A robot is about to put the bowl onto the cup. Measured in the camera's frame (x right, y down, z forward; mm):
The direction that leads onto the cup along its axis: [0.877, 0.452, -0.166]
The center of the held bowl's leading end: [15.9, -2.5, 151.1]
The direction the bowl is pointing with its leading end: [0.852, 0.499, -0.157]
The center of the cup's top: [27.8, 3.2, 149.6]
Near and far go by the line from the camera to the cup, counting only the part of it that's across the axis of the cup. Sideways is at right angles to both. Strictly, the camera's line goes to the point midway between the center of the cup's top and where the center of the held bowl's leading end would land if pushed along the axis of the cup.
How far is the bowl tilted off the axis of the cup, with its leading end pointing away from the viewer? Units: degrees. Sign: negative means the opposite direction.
0.4
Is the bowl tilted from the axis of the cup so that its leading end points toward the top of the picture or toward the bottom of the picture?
down
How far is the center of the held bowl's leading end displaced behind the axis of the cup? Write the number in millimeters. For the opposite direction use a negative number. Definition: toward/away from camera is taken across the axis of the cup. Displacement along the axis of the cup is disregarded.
-1
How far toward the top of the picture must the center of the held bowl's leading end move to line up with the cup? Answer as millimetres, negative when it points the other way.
0
